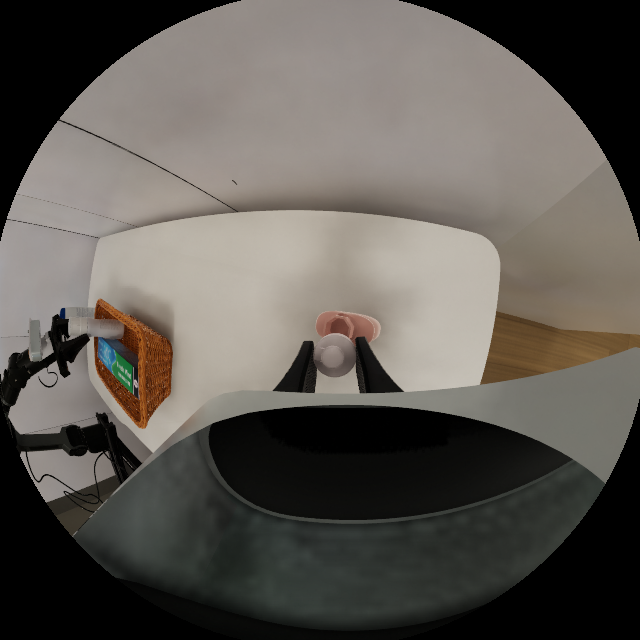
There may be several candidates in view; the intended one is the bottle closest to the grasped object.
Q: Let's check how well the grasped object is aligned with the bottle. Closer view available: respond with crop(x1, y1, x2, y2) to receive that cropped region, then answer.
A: crop(270, 280, 400, 410)
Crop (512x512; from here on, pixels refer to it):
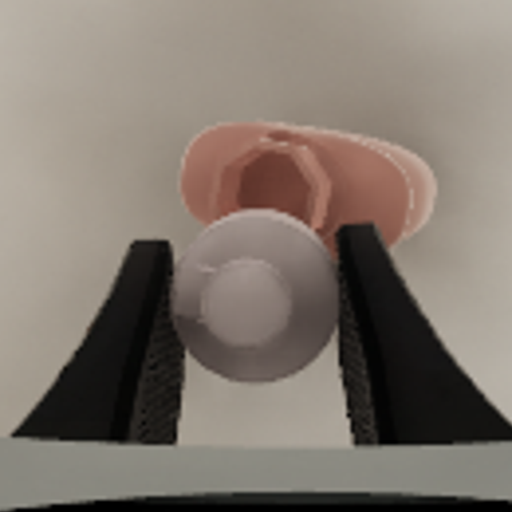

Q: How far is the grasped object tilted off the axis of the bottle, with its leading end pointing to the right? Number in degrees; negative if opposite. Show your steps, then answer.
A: Leading end at x=259, y=286
10 mm back along its center line: x=255, y=297
If it were straight, that would be at x=243, y=295
The difference has a component of 12.2 px to the right
At about 6.39 px/mm, that's 12.2 / 6.39 = 1.9 mm
Its back end leans asin(1.9 / 10) = 11° that way, so its leading end points to the left
=> -11

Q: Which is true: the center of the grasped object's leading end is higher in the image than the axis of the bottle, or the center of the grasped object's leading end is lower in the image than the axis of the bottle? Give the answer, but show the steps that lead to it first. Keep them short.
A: Leading end at x=259, y=286, bottle at x=263, y=194
Gap along the axis ≈ 11.8 mm
Pushed straight on, it lands at x=275, y=276
Its miss has a component of 81.6 px toward the bottom of the picture
Scale that way ≈ 5.7 px/mm
Offset = 81.6 / 5.7 = 14.3 mm
=> Lower
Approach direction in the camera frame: [0.31, 0.00, 0.95]
